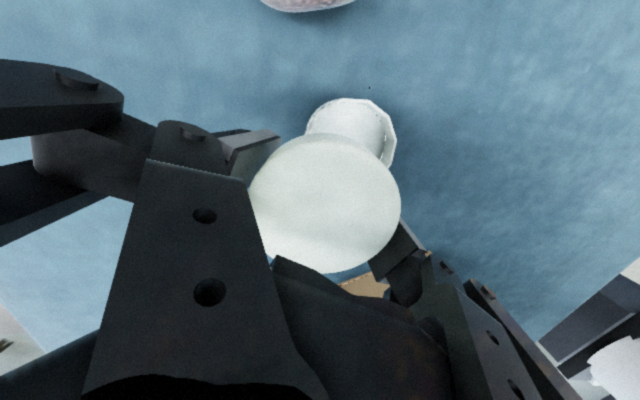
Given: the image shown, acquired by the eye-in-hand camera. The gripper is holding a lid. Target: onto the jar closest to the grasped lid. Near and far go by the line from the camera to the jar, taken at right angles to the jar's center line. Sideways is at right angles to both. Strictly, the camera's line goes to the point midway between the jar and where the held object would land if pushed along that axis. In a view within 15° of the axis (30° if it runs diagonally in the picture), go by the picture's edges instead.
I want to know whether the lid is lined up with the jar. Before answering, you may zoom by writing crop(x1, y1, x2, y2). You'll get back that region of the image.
crop(210, 30, 460, 280)
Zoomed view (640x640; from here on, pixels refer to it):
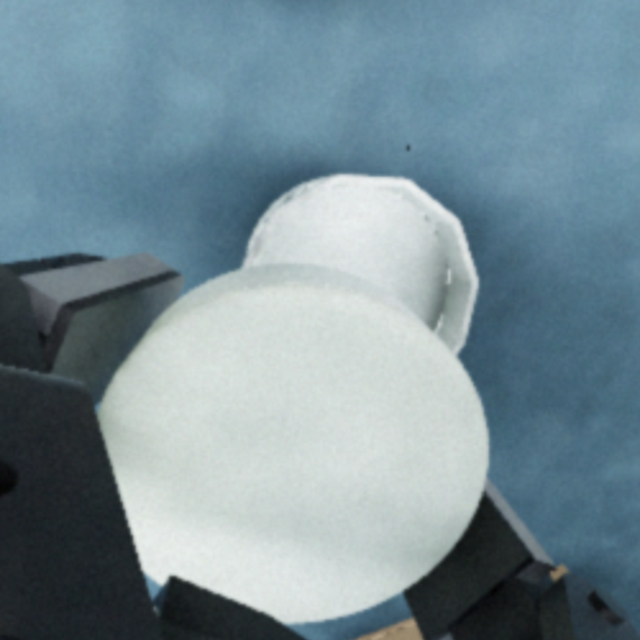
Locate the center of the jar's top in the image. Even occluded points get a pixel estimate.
(357, 308)
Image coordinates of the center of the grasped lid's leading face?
(287, 432)
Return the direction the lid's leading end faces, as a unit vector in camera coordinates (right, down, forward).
[-0.02, -0.47, 0.88]
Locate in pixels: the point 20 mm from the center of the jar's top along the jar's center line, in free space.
(376, 334)
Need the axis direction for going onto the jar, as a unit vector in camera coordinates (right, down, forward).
[-0.03, -0.46, 0.89]
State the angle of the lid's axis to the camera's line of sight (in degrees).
27.8
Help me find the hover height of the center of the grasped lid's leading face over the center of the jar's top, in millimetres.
33.9
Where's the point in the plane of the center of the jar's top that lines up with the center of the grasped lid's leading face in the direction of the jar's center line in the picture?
(280, 365)
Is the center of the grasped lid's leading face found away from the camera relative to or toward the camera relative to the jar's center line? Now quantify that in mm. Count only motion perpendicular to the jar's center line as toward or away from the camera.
5.6 mm away
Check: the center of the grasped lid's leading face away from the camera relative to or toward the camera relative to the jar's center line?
away
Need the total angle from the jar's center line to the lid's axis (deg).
1.1
